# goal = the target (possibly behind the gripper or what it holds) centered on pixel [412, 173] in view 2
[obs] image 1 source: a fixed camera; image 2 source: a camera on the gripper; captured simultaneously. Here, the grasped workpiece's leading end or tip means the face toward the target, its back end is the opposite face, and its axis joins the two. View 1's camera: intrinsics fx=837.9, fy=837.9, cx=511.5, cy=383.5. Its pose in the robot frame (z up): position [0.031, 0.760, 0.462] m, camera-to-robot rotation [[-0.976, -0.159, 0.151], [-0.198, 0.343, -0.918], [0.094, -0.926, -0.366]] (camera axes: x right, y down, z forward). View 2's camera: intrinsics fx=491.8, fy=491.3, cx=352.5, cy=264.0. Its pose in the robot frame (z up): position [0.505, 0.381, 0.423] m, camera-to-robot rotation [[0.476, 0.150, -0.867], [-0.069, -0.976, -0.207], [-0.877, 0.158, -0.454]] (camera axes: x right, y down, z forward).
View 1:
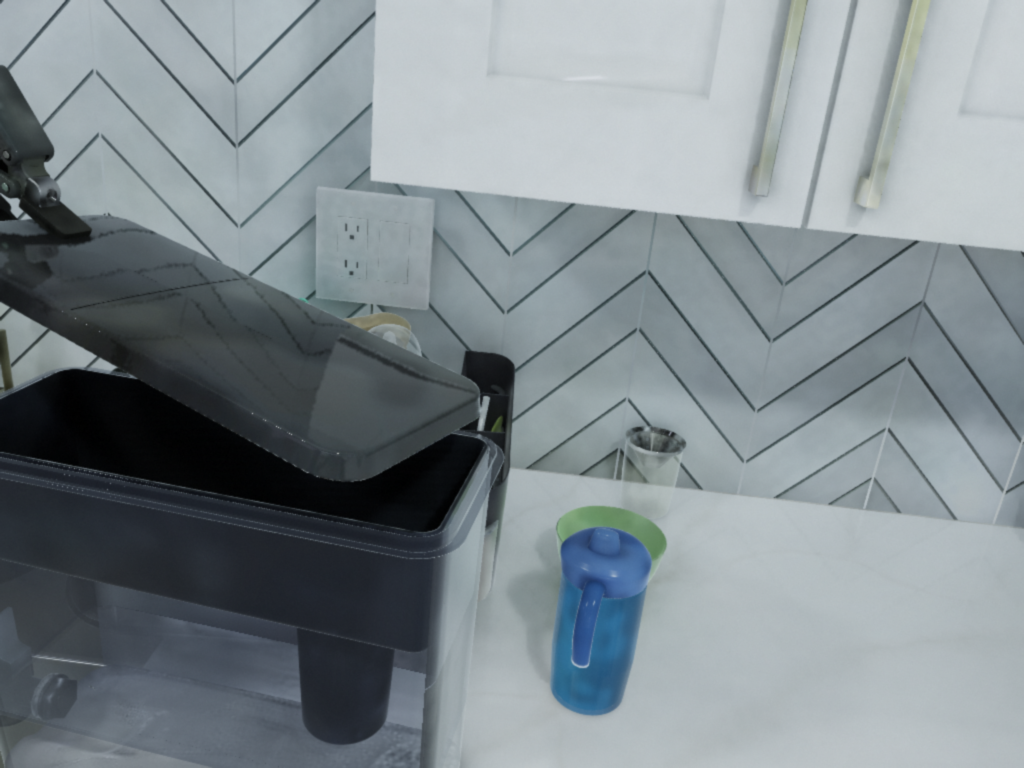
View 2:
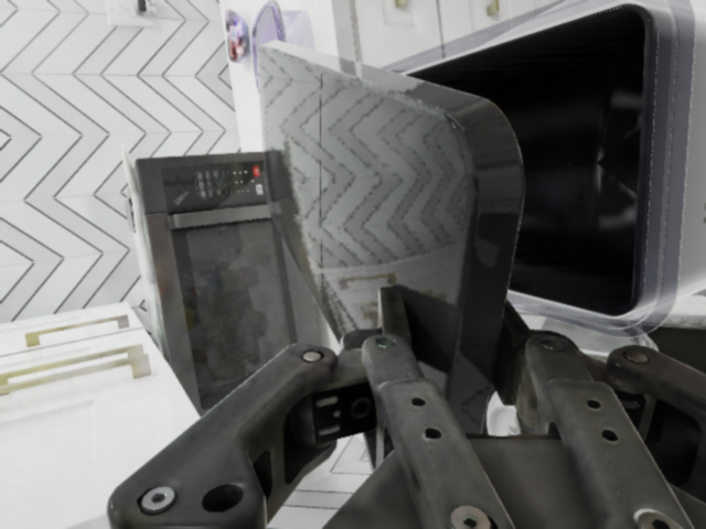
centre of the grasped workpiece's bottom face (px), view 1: (201, 329)
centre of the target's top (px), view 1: (223, 438)
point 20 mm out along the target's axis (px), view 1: (222, 406)
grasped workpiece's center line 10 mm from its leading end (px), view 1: (204, 312)
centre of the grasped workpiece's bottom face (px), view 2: (333, 190)
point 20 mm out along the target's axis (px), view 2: (385, 176)
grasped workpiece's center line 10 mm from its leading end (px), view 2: (314, 192)
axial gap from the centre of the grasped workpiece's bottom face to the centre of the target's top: 60.9 mm
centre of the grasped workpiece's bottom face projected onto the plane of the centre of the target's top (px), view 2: (426, 181)
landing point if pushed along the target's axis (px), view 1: (206, 431)
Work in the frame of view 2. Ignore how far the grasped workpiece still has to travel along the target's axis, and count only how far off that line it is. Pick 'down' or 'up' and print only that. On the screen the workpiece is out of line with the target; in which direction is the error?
down
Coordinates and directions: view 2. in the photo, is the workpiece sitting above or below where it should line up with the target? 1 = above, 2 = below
2
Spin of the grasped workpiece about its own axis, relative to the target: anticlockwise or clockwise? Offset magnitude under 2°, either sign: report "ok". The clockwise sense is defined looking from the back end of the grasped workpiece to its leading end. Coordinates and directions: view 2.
clockwise
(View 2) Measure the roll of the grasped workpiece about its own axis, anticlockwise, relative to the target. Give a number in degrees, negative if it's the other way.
-16.1
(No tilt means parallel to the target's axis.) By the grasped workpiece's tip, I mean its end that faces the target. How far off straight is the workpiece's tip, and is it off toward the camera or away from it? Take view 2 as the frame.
9.7°, toward the camera
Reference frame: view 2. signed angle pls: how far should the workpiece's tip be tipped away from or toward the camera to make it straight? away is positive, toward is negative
+9.7°
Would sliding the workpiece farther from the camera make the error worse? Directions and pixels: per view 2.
No
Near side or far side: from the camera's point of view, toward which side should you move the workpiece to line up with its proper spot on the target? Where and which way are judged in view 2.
Far side
